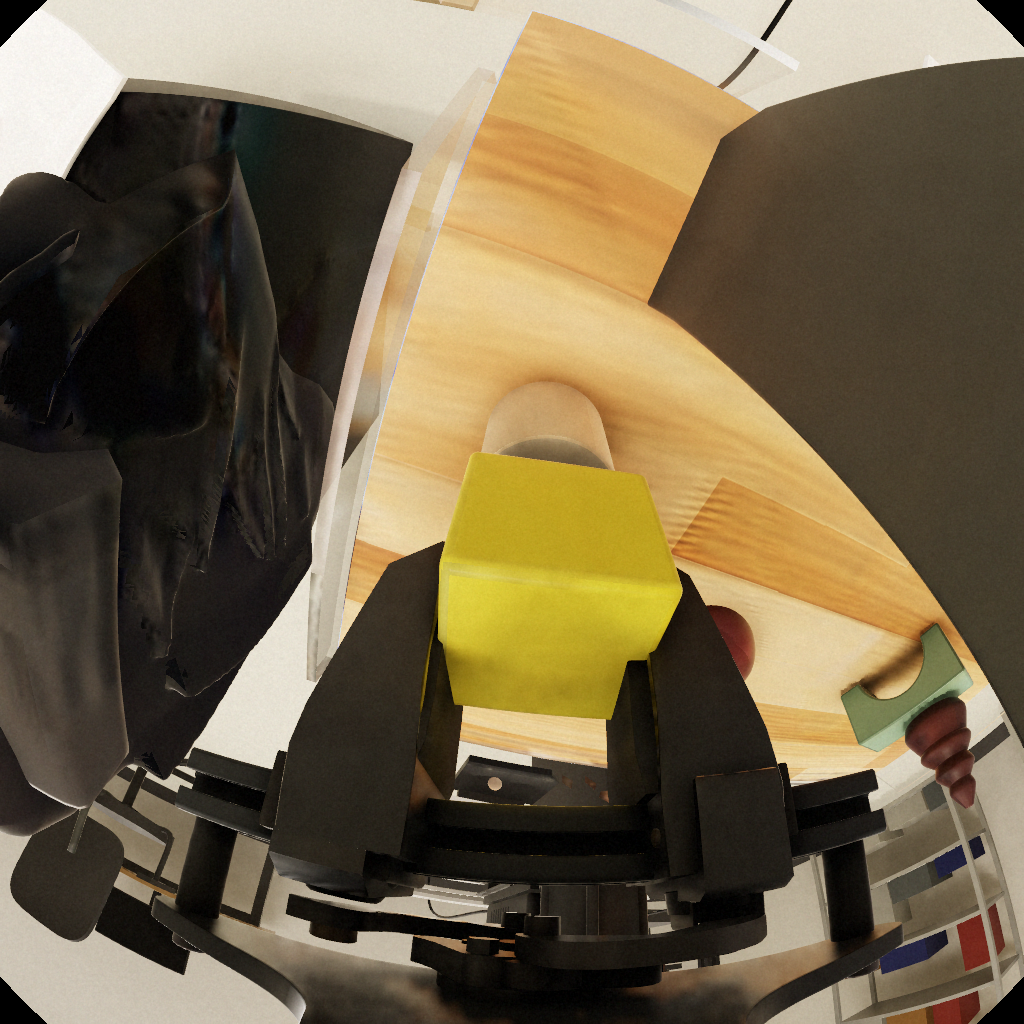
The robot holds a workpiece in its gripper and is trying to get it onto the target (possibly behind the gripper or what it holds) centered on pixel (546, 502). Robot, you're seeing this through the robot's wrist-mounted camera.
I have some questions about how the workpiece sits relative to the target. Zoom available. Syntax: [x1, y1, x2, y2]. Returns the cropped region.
[340, 370, 760, 790]
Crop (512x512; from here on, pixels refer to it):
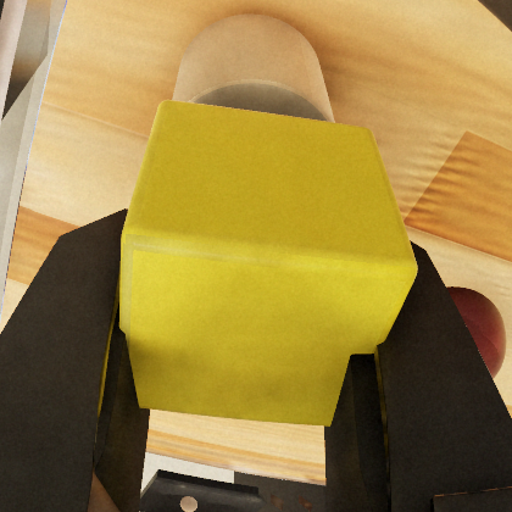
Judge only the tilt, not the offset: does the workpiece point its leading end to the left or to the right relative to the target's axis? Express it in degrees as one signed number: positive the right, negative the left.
0
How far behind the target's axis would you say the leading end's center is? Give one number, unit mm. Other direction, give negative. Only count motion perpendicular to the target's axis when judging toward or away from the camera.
0.0
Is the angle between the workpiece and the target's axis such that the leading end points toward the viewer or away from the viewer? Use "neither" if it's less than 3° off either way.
neither
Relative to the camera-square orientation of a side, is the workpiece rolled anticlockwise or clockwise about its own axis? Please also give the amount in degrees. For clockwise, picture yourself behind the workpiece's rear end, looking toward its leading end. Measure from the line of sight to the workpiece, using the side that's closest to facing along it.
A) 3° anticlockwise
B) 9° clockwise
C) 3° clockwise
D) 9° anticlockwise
B
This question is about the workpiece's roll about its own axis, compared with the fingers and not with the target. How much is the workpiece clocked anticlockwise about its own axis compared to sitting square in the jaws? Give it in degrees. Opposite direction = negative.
-8
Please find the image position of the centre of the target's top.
(251,161)
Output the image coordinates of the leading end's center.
(251,198)
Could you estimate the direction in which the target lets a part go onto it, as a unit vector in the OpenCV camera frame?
[0.05, -0.58, 0.81]
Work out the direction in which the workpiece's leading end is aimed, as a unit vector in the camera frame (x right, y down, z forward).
[0.06, -0.56, 0.83]
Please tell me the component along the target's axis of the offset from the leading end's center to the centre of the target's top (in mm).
9.6 mm
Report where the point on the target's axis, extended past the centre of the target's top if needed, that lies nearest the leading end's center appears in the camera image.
(251,198)
